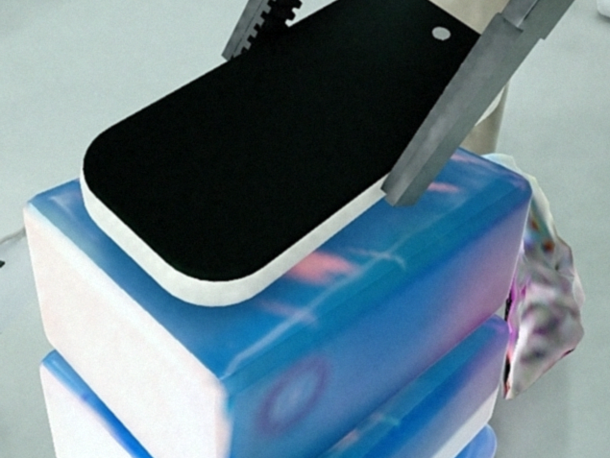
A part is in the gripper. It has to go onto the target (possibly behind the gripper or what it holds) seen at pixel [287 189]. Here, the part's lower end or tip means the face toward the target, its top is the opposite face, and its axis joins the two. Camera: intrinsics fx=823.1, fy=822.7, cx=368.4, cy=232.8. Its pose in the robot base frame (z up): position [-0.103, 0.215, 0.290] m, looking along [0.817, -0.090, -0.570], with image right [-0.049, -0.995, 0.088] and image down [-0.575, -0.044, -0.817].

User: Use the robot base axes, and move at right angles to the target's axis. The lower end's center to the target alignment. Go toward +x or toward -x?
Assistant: +x
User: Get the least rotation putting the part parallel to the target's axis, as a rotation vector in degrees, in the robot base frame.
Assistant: [-2, 18, 0]
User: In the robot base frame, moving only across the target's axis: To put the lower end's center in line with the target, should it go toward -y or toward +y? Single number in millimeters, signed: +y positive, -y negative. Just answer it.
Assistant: 7
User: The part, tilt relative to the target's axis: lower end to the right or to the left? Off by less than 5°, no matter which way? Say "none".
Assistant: none
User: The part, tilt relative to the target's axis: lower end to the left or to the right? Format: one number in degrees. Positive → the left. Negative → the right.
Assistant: 2
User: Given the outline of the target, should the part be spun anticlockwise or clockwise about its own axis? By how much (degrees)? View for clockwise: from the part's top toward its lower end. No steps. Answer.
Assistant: 0°
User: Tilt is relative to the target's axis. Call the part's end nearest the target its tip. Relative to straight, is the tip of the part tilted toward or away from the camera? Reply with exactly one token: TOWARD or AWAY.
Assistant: AWAY
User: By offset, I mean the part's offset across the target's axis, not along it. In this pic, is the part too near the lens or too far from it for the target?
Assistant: Too near
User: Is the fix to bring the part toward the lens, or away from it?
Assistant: Away from the lens, 4 mm.
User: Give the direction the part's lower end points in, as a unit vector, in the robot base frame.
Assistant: [0.31, 0.03, -0.95]
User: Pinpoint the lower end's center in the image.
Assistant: (311, 138)
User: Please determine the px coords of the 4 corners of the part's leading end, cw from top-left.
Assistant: (59, 192), (382, 2), (518, 94), (209, 334)
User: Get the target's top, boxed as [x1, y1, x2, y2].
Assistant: [34, 87, 521, 372]
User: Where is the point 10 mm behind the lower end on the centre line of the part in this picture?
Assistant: (314, 114)
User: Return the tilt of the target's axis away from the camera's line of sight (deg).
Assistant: 58°
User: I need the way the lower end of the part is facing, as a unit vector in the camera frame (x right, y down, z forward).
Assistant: [-0.13, 0.60, 0.79]
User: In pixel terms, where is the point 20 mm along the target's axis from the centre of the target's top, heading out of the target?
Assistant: (289, 131)
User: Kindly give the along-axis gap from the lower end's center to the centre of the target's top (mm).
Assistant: 20 mm
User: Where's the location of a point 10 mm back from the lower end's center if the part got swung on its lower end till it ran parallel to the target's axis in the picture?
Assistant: (313, 107)
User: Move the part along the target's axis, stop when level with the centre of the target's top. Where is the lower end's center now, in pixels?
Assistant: (308, 197)
